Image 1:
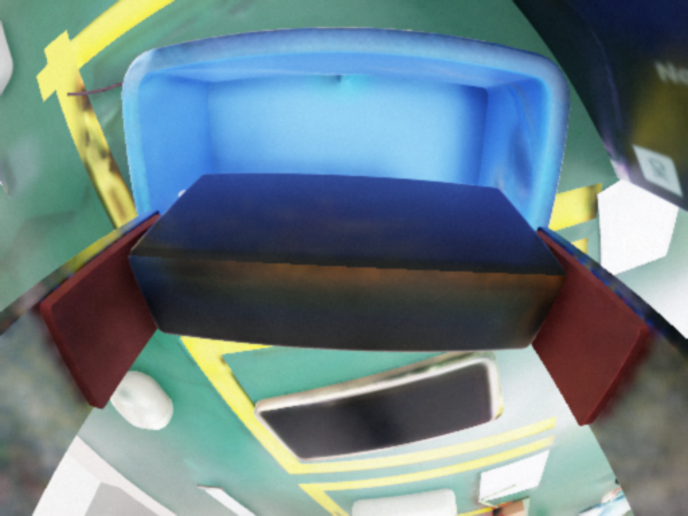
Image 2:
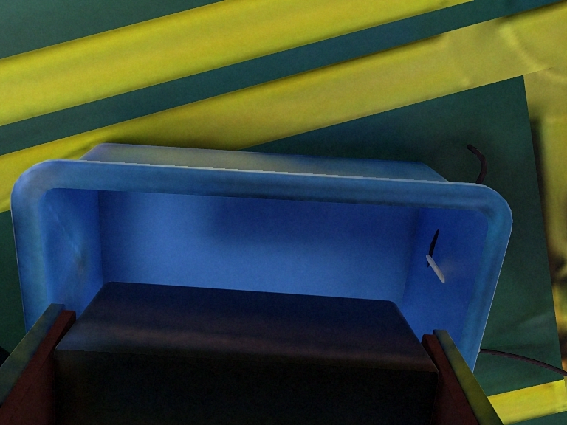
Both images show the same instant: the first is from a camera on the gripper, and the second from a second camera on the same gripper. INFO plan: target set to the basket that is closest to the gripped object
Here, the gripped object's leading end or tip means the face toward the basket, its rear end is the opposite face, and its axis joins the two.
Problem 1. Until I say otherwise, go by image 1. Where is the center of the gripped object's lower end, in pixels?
(349, 210)
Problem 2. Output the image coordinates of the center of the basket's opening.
(335, 192)
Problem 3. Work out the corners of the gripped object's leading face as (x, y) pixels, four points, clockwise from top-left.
(201, 172), (500, 186), (481, 250), (213, 238)
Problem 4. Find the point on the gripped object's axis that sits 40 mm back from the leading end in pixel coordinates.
(347, 307)
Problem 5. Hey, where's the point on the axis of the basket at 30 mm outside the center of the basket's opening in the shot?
(325, 229)
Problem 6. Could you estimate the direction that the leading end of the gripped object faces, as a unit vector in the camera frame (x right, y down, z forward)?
[0.03, -0.58, 0.81]
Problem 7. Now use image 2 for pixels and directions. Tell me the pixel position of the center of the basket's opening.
(263, 323)
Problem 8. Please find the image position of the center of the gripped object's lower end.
(250, 324)
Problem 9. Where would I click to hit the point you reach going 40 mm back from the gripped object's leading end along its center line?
(248, 400)
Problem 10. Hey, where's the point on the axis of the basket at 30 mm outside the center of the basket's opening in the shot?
(266, 387)
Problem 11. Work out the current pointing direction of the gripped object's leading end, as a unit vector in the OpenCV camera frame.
[-0.05, -0.24, 0.97]
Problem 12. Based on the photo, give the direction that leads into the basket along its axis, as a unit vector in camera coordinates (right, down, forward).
[-0.07, -0.38, 0.92]
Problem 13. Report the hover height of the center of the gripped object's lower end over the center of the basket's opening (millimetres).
6 mm
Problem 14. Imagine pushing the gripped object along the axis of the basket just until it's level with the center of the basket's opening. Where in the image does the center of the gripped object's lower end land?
(250, 313)
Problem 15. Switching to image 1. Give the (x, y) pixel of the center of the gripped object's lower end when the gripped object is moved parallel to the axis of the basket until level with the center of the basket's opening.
(350, 204)
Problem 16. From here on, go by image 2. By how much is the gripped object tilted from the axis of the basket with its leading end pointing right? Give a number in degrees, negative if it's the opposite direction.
1
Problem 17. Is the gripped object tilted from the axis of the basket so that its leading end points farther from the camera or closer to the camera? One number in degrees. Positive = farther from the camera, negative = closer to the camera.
9
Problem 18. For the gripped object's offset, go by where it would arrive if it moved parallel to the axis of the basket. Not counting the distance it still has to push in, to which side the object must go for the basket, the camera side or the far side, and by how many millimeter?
To the far side, 4 mm.
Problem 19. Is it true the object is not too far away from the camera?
Yes
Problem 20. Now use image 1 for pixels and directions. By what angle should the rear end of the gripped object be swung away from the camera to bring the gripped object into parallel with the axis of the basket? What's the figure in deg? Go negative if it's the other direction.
-8
